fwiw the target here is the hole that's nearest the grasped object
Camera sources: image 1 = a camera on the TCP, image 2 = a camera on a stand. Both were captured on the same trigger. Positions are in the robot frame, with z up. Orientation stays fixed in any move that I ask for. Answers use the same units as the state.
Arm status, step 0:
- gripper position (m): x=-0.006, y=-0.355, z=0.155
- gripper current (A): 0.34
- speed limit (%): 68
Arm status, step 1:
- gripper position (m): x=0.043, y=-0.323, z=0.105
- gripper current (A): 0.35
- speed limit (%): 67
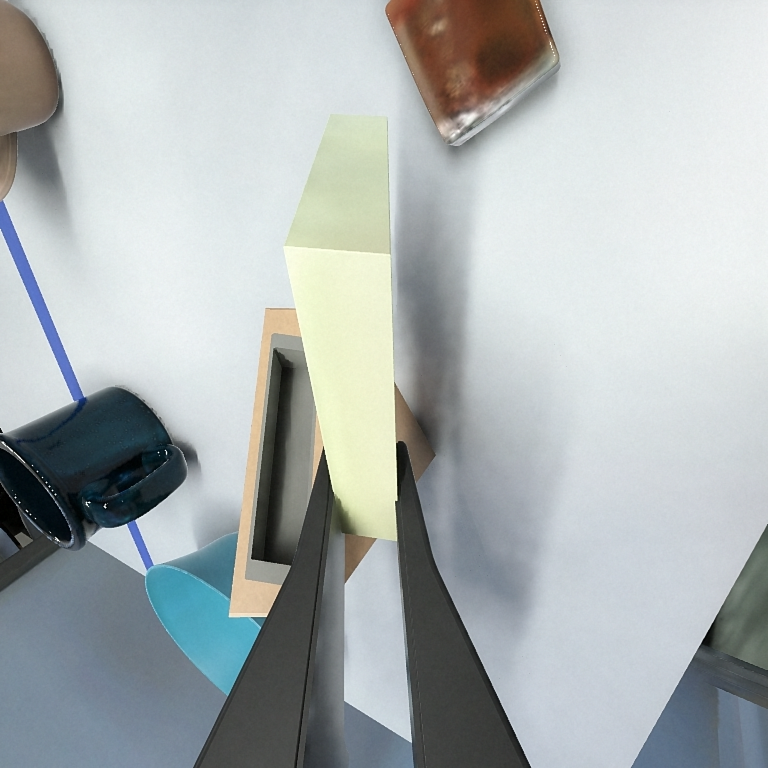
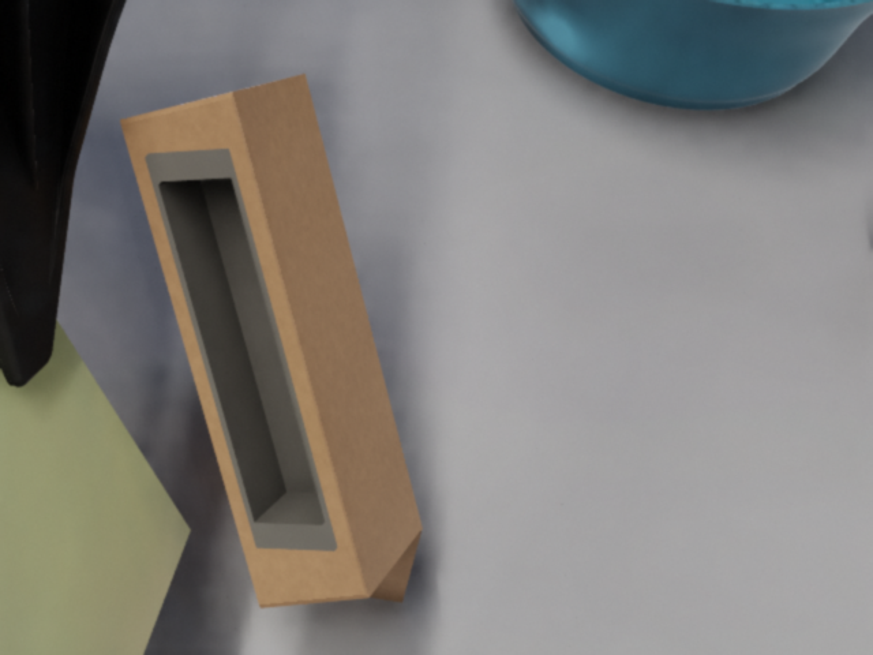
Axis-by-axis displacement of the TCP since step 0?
x=0.049, y=0.032, z=-0.050
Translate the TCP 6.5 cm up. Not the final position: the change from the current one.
x=0.000, y=0.000, z=0.065
